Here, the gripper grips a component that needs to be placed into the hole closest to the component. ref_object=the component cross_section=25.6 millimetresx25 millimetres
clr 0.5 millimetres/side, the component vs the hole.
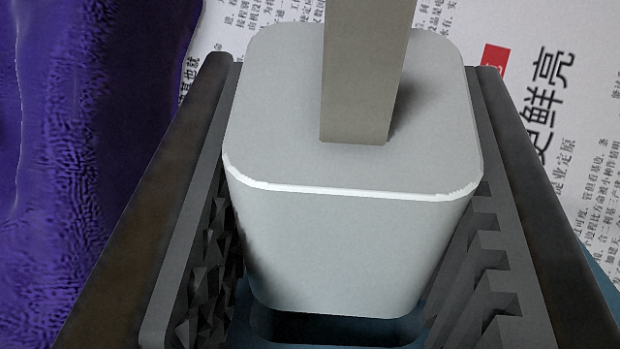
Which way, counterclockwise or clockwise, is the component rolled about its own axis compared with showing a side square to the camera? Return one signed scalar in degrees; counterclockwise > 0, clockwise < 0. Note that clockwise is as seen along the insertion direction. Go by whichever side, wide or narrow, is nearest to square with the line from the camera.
+4
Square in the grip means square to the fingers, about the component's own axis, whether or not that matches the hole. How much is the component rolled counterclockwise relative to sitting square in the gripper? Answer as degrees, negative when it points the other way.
0
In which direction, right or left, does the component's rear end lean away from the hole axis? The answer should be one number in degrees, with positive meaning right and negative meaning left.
+3
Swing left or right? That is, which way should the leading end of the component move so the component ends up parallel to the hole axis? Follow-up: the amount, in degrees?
Right, 3°
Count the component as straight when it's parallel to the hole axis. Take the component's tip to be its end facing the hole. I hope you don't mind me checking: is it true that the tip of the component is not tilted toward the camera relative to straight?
Yes
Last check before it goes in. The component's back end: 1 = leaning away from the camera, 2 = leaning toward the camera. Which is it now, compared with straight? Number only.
2
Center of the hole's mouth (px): (336, 281)
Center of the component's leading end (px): (336, 236)
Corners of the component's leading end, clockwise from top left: (267, 167), (411, 177), (422, 323), (244, 309)
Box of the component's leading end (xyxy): [244, 167, 422, 323]
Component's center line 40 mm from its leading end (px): (363, 6)
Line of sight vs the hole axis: 49°
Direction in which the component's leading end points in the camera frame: [-0.01, 0.61, 0.79]
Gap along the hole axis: 9.0 mm
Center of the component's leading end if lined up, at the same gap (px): (336, 237)
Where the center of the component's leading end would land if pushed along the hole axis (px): (335, 280)
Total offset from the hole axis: 0.1 mm
